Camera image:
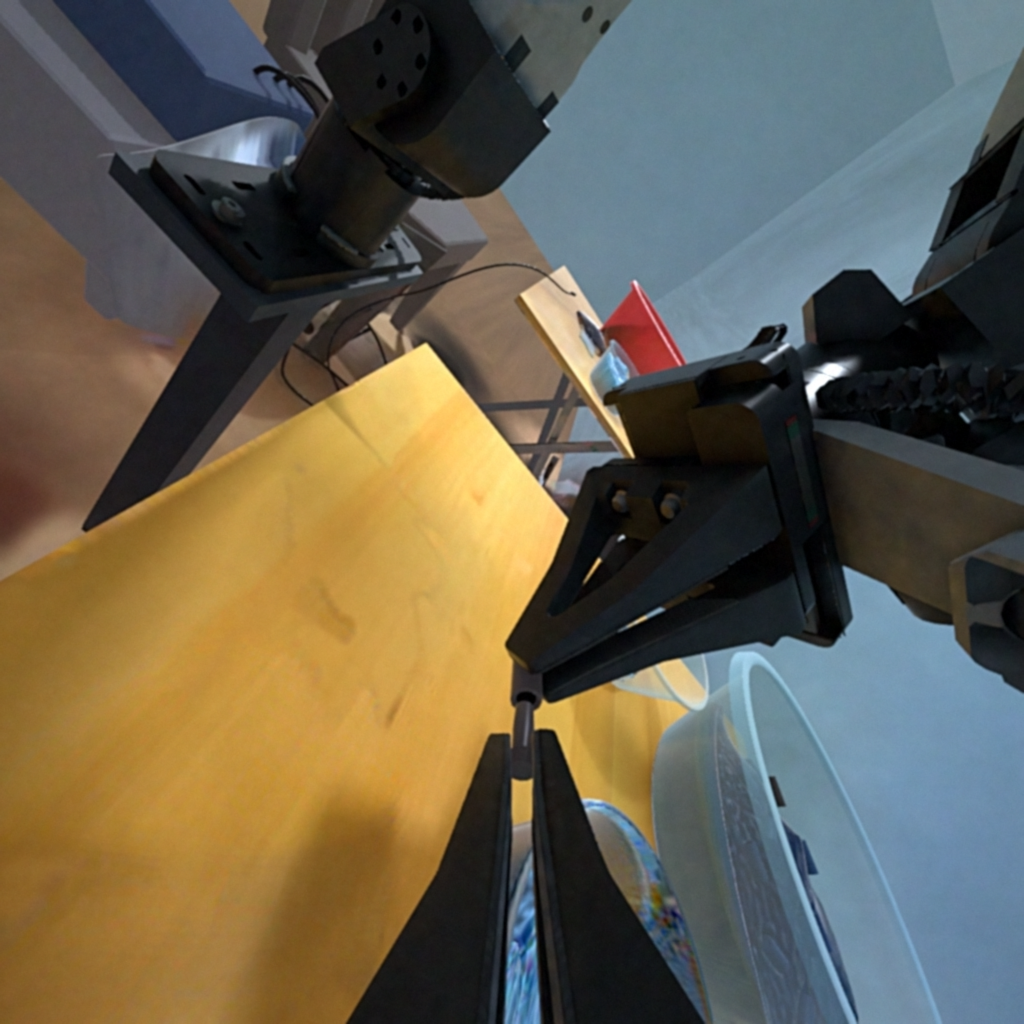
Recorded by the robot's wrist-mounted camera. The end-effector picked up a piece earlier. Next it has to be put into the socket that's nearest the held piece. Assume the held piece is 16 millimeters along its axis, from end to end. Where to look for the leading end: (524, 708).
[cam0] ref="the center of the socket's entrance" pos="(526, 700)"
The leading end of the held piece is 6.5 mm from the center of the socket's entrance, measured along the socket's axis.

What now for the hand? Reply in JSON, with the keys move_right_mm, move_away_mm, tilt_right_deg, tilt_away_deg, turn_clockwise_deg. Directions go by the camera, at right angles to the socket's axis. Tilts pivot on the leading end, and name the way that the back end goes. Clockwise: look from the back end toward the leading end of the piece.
{"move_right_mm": 0.4, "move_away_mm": 4.1, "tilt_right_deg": 0, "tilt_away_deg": -3, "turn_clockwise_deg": 0}
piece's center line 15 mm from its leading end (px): (521, 766)
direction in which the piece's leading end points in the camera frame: [0.07, -0.41, 0.91]
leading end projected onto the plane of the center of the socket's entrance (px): (525, 688)
